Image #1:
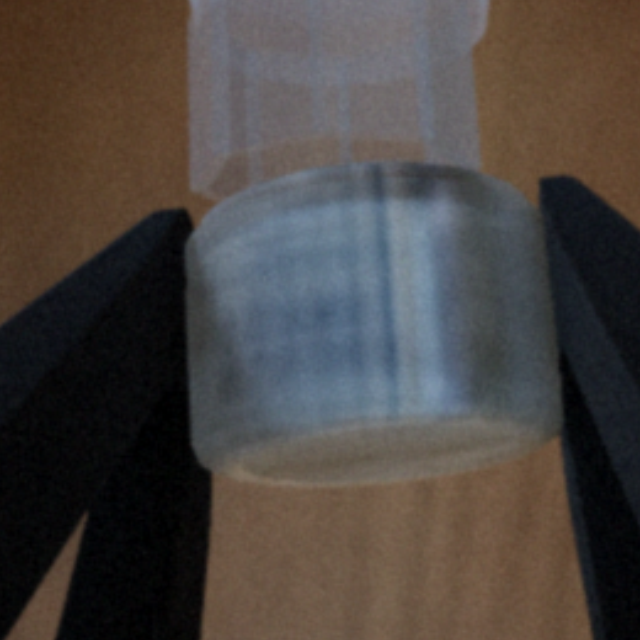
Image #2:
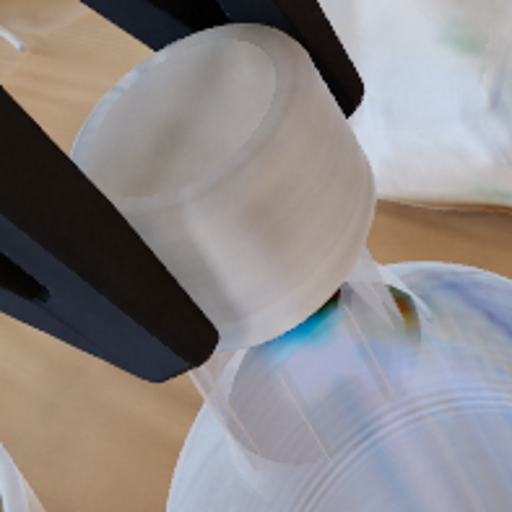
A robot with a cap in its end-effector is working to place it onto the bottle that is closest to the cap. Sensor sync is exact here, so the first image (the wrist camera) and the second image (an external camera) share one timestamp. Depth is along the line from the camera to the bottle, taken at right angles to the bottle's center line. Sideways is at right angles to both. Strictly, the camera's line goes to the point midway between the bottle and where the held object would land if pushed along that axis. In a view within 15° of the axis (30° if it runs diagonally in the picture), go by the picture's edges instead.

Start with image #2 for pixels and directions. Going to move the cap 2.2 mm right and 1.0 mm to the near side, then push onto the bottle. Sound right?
Not yet. That move goes the wrong way. Tilt the cap's back end 4° to the near side, pivoting on its leading end. Move the cap 2.2 mm left and 1.0 mm to the near side. Then guide it straight on.
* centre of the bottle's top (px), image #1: [335, 179]
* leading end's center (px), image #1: [366, 220]
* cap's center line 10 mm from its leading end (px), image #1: [374, 338]
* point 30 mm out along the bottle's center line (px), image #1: [353, 556]
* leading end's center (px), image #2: [260, 241]
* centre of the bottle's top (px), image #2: [259, 280]
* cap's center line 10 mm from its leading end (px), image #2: [221, 176]
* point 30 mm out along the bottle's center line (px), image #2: [147, 84]
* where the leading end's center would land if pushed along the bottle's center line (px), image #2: [272, 262]
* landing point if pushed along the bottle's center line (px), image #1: [364, 178]
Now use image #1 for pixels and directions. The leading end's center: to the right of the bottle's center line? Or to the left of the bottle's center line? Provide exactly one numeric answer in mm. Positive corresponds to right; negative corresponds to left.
2.4
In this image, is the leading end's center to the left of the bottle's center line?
no
